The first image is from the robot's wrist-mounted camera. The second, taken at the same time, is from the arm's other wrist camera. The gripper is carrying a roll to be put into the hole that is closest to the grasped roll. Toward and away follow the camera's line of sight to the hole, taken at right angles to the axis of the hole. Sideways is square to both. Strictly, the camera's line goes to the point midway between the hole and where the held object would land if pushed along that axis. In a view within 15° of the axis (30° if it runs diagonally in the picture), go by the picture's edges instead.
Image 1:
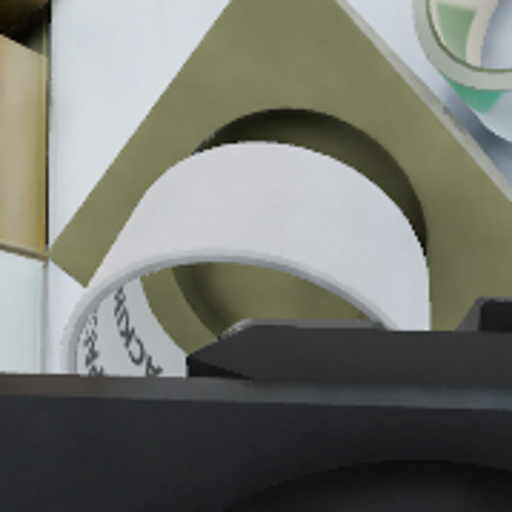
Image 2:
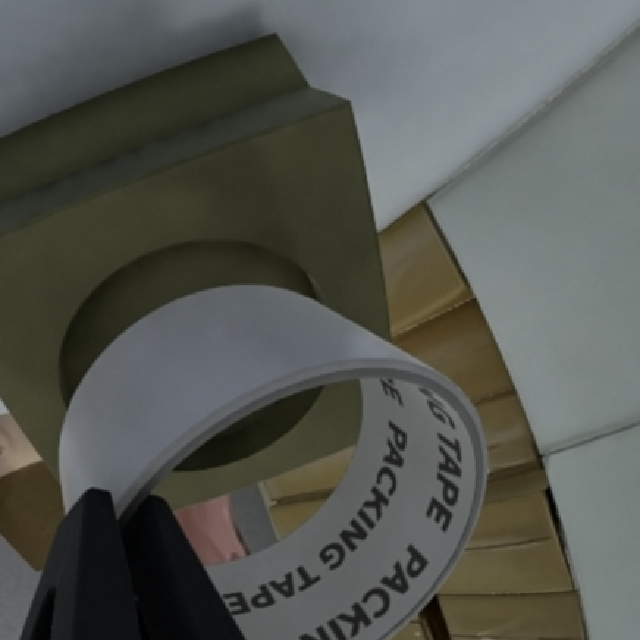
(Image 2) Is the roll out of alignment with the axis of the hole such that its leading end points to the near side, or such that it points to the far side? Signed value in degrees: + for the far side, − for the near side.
11
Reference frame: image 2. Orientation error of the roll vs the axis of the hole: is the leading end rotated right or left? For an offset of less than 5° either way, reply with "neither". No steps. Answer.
left
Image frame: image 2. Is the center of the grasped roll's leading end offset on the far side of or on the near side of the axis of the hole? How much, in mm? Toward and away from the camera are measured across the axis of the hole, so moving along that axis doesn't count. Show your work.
Image 2: leading end at (229, 448), hole at (202, 372)
Image 1: leading end at (278, 292), hole at (296, 253)
Let g be the gap along the axis, d the offset away from image 2's camera, and s the offset to the right in image 2
s ≈ 0.6 mm
In image 2 it looks 20.2 mm out along the axis: 0.62 g + 0.79 d = 20.2
In image 1 it looks 0.4 mm across the axis (right is positive): -0.95 d - 0.31 s = 0.4
Solving: g = 33.4 mm, d = -0.6 mm
Final answer: near side, 0.6 mm
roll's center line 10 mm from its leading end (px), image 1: (273, 314)
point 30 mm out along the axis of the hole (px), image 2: (224, 441)
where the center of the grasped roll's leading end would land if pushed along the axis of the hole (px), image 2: (203, 369)
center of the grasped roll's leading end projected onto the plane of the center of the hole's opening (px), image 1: (296, 255)
